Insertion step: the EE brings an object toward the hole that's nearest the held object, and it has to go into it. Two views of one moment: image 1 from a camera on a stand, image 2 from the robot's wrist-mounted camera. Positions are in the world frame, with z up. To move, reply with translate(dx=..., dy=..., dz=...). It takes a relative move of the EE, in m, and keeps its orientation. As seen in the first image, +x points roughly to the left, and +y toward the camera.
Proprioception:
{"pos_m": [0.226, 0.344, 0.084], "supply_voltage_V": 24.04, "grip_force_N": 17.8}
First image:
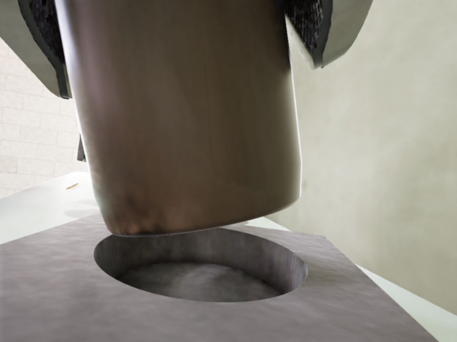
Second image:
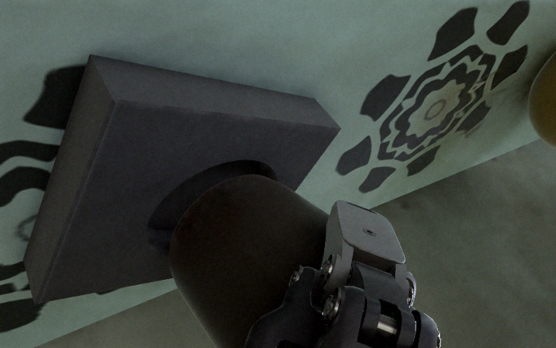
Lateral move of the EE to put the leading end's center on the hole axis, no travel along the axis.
translate(dx=0.000, dy=0.000, dz=0.000)
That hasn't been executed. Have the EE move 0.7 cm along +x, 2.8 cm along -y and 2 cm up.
translate(dx=0.007, dy=-0.028, dz=0.020)
